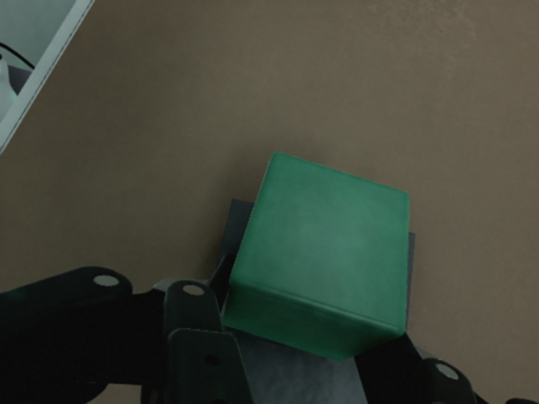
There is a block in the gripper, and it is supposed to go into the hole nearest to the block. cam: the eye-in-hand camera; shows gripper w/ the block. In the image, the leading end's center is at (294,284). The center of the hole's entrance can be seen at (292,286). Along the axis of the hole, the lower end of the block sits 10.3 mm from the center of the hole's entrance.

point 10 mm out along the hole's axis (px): (293,285)
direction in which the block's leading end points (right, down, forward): [-0.17, 0.53, 0.83]
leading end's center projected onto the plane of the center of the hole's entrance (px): (293,285)
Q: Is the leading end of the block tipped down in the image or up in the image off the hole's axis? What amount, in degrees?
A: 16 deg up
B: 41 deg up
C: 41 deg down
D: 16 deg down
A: D
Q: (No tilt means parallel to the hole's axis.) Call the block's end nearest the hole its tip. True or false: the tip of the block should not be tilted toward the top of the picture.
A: False
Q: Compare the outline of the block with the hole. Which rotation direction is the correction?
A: Counterclockwise
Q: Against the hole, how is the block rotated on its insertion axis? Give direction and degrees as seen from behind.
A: Clockwise 5°
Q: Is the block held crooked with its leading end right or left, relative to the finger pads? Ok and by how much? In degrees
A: 0 deg
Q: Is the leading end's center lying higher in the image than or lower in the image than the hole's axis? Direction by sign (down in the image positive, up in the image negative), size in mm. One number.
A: -0.4
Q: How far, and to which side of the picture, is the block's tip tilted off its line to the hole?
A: 11° to the left
